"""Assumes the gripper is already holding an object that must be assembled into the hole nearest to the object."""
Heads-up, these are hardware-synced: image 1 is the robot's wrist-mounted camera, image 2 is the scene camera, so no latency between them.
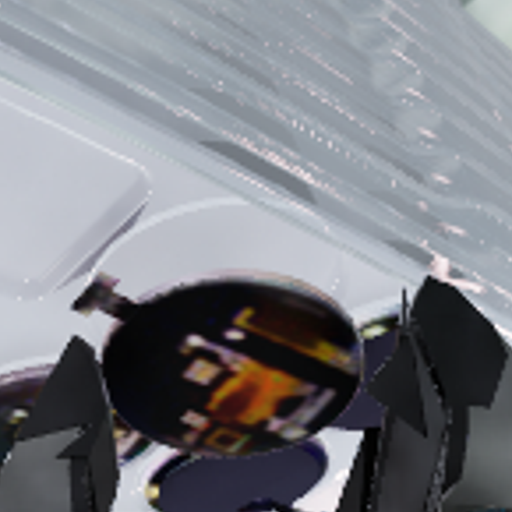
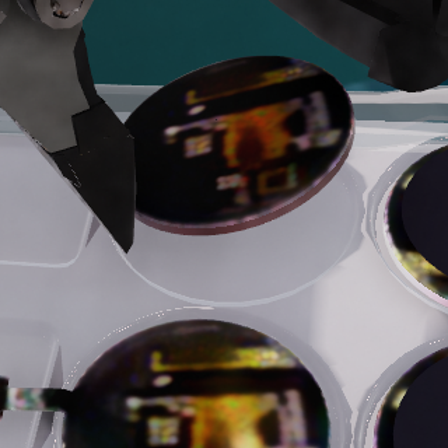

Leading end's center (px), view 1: (231, 364)
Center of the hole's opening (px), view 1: (217, 298)
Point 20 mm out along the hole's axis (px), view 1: (237, 390)
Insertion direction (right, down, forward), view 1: [-0.15, -0.78, 0.61]
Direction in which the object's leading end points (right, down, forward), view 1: [-0.01, -0.69, 0.72]
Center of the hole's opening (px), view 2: (231, 205)
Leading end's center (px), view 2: (229, 147)
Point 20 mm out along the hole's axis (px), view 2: (231, 127)
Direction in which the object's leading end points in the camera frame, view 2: [0.32, 0.58, 0.75]
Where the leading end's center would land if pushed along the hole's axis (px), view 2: (230, 204)
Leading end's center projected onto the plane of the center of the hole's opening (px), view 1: (217, 297)
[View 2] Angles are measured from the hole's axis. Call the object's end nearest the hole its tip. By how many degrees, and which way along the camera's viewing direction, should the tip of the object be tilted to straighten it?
2° away from the camera
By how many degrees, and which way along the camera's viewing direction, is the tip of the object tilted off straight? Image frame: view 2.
2° toward the camera
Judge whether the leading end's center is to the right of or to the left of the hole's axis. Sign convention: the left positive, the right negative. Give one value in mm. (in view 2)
0.4
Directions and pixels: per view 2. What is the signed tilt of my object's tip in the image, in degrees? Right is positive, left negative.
12°
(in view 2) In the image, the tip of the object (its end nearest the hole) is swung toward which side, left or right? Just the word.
right
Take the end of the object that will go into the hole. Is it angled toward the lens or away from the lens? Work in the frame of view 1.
Away from the lens
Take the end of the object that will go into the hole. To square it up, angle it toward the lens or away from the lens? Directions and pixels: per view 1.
Toward the lens
